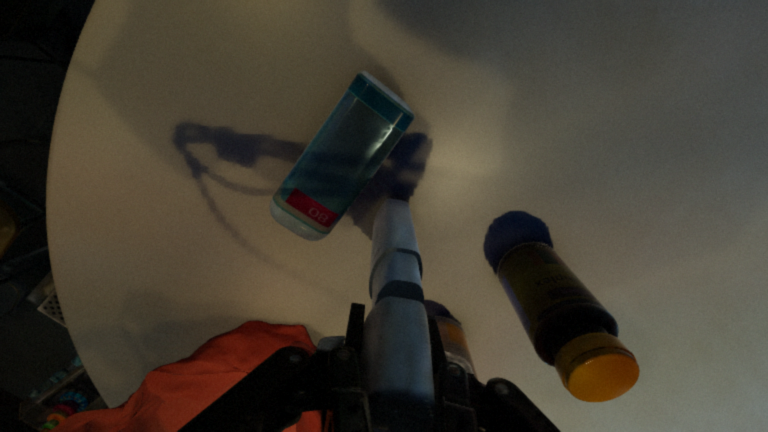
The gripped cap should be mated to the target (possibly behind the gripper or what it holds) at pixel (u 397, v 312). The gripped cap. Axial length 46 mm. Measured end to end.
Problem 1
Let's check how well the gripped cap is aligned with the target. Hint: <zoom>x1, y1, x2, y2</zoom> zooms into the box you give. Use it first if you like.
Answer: <zoom>270, 162, 540, 432</zoom>
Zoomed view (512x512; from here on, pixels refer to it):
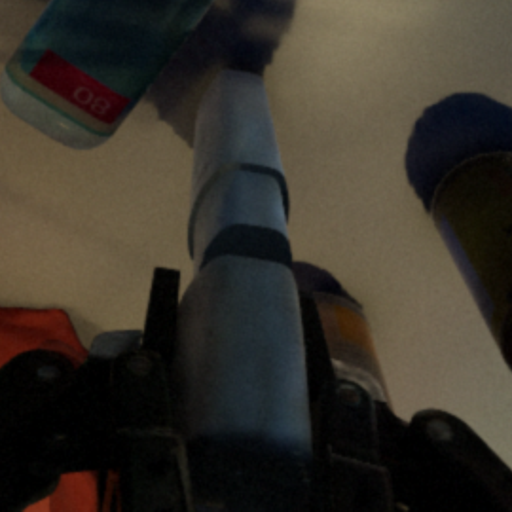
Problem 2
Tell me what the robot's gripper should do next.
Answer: Swing the gripped cap's back end 3° right and 5° towards the camera, pivoting on its leading end. Move the gripped cap 2.1 mm right and 1.5 mm towards the camera. Then guide it straight on.
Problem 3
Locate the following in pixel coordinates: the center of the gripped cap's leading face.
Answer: (234, 321)
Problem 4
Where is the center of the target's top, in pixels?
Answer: (241, 285)
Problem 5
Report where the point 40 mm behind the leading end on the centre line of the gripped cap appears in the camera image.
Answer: (232, 480)
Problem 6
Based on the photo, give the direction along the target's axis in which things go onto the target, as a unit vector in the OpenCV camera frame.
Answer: [0.00, -0.43, 0.90]
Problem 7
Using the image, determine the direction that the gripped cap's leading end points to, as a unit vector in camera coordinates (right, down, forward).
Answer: [0.04, -0.50, 0.86]
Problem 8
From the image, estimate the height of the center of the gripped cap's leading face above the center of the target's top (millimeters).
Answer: 11.5 mm
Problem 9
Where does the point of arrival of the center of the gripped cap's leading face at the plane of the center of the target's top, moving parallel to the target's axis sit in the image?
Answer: (233, 290)
